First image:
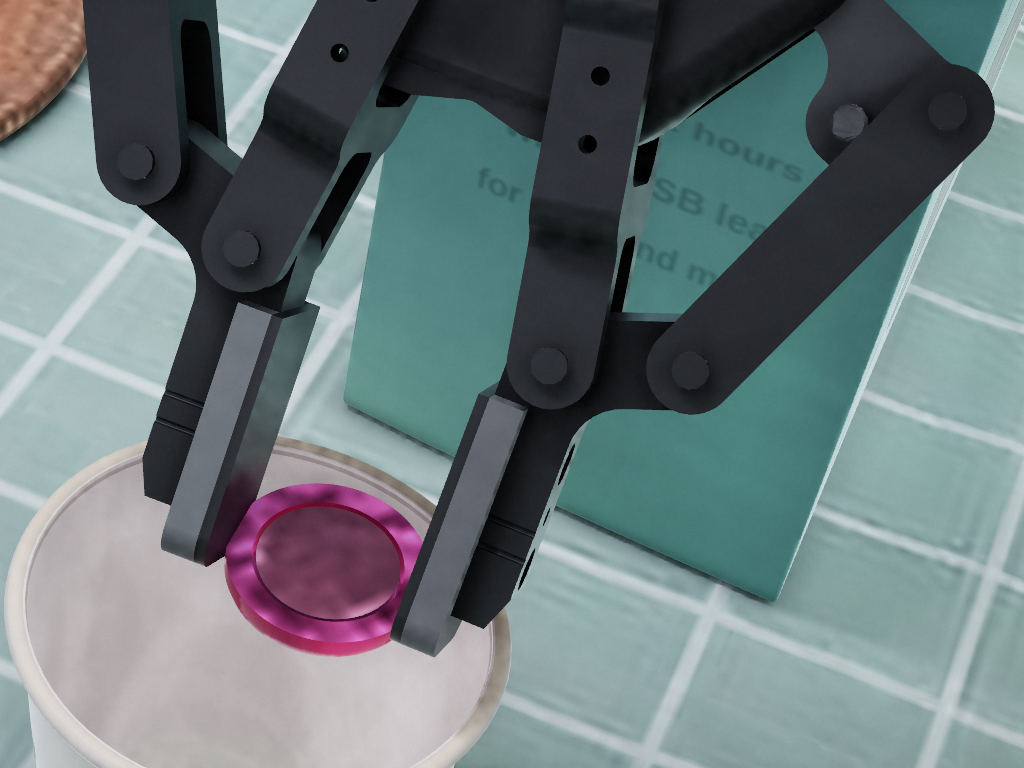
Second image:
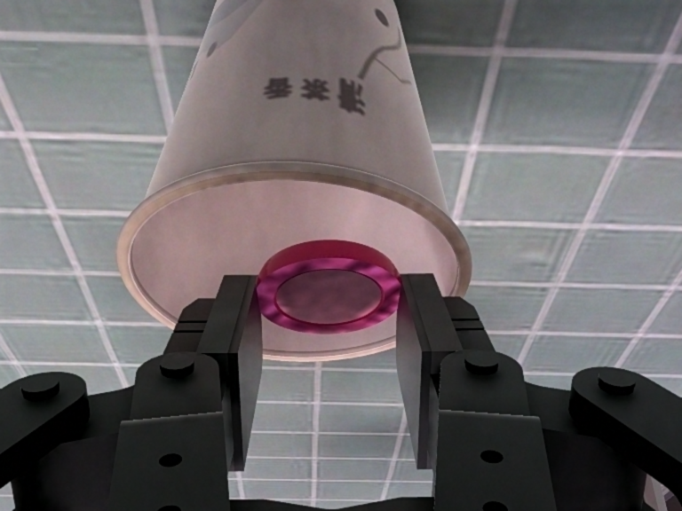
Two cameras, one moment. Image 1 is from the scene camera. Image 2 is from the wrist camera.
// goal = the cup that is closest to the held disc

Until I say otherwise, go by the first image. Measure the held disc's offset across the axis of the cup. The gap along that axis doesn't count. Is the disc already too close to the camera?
No

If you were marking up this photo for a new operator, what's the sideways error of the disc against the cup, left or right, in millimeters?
Right, 8.1 mm

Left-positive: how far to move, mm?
8.1 mm
